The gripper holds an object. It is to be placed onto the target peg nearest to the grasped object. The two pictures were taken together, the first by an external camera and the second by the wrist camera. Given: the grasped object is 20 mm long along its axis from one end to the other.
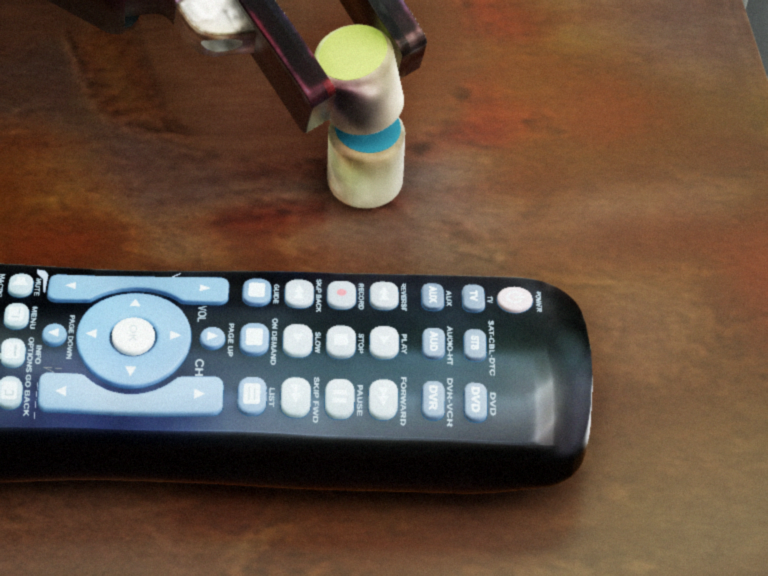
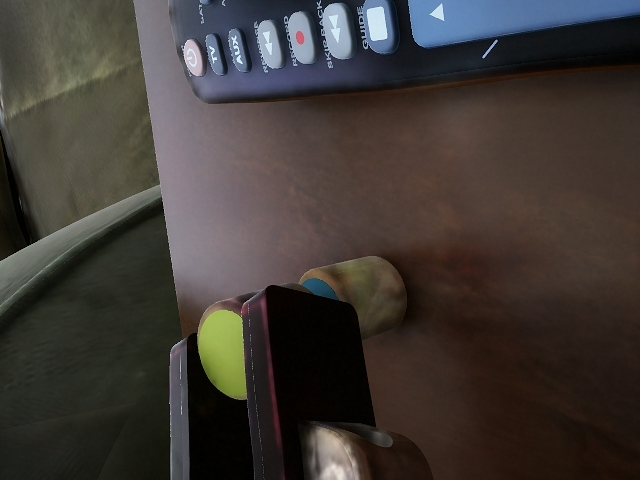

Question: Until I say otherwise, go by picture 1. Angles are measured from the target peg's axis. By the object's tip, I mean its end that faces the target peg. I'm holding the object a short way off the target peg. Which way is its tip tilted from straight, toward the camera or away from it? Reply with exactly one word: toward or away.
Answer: away
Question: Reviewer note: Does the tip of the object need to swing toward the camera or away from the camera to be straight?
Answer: The tip needs to swing 2° toward the camera.
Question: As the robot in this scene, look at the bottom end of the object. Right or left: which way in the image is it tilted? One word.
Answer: right
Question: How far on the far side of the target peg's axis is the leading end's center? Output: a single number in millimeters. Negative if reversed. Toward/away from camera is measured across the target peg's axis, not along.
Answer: 1.6
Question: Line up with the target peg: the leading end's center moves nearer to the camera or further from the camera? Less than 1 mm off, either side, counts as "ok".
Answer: Nearer
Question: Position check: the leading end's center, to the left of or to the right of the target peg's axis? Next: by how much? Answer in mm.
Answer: 0.5 mm left
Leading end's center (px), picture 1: (365, 106)
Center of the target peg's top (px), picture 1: (366, 129)
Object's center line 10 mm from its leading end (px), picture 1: (359, 79)
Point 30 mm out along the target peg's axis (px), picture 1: (369, 44)
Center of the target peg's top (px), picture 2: (319, 310)
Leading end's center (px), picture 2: (297, 325)
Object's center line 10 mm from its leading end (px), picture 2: (263, 338)
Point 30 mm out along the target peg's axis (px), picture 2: (195, 346)
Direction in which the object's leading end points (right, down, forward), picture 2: [0.62, -0.13, 0.77]
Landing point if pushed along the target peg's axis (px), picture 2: (320, 318)
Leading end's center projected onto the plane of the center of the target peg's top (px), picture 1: (364, 124)
